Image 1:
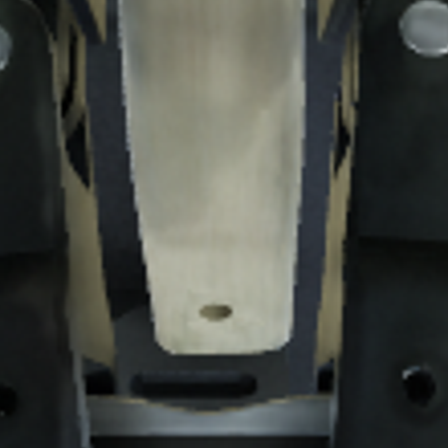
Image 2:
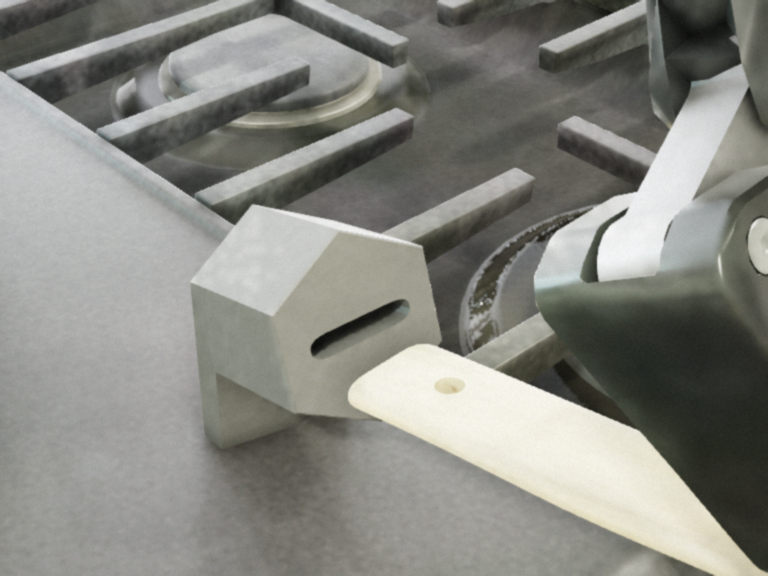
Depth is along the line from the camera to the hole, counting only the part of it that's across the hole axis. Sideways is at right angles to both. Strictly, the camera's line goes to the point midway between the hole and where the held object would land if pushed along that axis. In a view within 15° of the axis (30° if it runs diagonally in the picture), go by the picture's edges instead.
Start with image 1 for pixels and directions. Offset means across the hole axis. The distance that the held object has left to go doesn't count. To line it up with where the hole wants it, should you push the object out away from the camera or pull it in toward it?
Pull in

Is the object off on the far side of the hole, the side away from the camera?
Yes

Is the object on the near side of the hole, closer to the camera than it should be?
No

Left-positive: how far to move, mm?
1 mm

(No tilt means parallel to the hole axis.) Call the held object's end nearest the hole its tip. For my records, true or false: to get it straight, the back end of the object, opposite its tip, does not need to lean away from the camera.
True

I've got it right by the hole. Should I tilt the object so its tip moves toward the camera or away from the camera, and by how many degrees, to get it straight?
Tip away from the camera, 3°

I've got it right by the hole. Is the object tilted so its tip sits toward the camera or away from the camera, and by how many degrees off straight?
Tip toward the camera, 3°

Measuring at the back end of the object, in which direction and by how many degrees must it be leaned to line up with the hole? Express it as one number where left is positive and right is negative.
-13°

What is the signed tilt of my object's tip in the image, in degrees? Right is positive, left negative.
13°

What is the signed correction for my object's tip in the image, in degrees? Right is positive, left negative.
-13°
